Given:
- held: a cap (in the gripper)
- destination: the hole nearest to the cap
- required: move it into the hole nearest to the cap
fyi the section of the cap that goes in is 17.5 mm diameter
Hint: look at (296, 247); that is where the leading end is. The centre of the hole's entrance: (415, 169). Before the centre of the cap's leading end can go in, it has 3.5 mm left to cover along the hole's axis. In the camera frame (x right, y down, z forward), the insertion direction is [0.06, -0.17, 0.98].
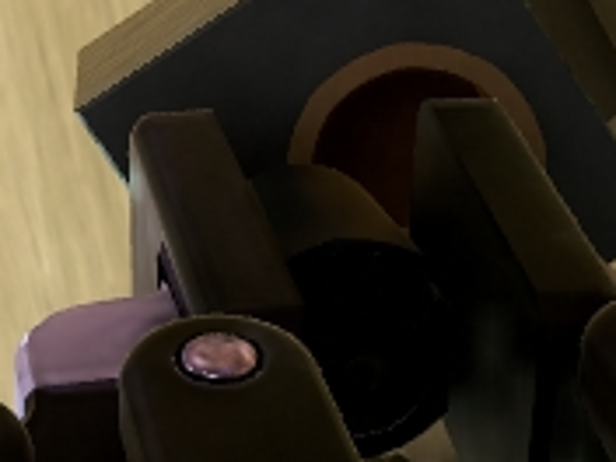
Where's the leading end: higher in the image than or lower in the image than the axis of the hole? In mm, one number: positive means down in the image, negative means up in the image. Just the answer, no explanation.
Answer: 6.2
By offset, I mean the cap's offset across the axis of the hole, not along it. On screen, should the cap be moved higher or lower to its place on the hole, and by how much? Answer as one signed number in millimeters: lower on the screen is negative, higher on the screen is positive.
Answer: +6.2 mm
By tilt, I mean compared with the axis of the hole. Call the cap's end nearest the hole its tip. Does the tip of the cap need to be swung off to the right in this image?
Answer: Yes.
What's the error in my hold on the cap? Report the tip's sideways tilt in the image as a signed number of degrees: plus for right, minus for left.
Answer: -5.6°
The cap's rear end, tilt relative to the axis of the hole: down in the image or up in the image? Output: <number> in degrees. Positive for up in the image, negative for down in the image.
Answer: -6.7
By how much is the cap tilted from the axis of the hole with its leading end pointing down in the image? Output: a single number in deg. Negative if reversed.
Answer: -6.7
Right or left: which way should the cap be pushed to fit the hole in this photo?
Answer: It should be pushed to the right.
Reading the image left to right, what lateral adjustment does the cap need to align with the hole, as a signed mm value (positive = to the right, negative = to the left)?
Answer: +10.6 mm
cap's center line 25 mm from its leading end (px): (357, 364)
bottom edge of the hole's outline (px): (412, 270)
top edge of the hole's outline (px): (419, 66)
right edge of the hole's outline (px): (521, 171)
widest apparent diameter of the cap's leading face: 181 px
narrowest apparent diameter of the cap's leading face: 166 px
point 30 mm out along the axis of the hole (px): (475, 254)
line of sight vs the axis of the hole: 14.6 degrees
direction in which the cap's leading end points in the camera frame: [-0.04, -0.28, 0.96]
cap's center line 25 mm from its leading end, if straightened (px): (326, 328)
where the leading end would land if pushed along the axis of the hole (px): (292, 237)
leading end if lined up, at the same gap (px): (421, 178)
